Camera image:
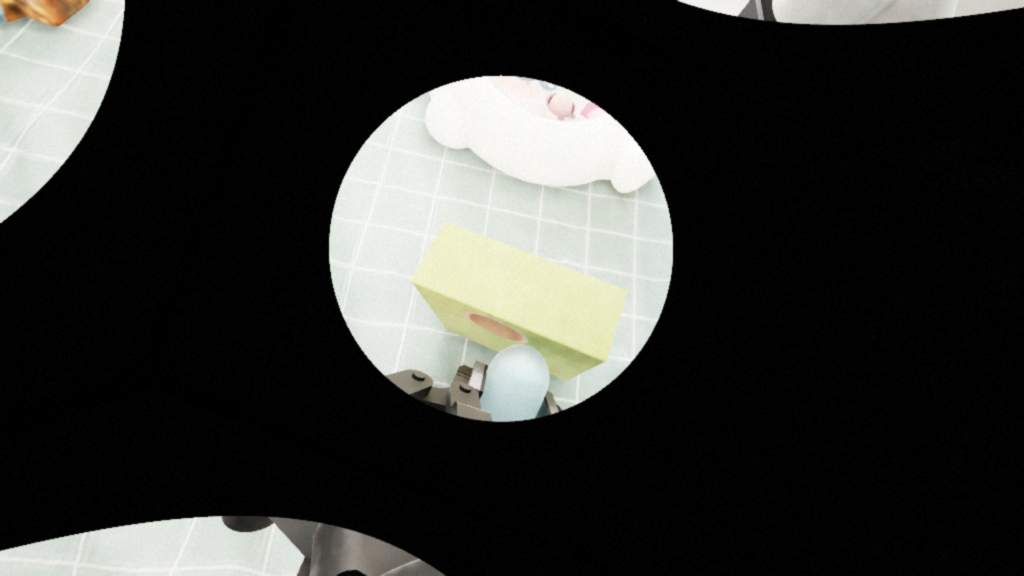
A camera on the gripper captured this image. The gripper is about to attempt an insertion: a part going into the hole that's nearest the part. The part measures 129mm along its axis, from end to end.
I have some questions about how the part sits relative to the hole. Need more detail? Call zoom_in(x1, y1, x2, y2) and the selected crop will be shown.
zoom_in(430, 220, 650, 440)
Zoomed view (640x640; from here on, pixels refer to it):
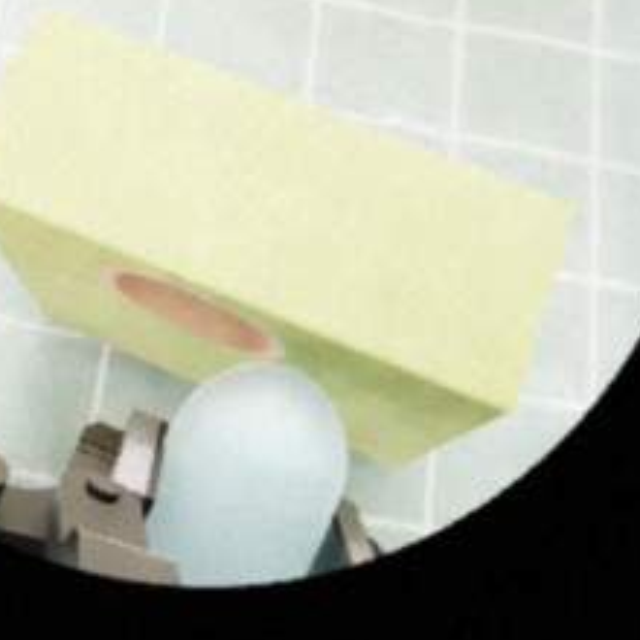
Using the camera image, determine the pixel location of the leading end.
(295, 370)
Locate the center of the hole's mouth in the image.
(191, 314)
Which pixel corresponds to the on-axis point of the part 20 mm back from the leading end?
(248, 475)
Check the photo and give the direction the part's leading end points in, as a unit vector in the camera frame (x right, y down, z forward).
[0.40, -0.91, -0.06]
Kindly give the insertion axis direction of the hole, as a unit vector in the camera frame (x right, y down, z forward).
[0.39, -0.86, 0.34]
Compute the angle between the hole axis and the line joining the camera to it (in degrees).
78
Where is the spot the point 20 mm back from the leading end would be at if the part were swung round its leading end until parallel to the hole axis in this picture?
(250, 483)
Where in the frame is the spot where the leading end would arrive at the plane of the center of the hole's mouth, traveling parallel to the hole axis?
(304, 348)
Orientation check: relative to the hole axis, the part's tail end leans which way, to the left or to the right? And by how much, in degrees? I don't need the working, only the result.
1 degree left
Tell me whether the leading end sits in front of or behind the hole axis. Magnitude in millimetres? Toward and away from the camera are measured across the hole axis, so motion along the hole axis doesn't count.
Can't tell exactly from this view: probably between 13.0 mm in front and 2.0 mm in front. A closer look or another angle would help.
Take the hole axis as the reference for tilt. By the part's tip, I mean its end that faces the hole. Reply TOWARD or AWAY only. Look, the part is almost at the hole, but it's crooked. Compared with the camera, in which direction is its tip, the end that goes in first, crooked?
TOWARD
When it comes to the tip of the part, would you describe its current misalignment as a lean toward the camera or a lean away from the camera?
Toward
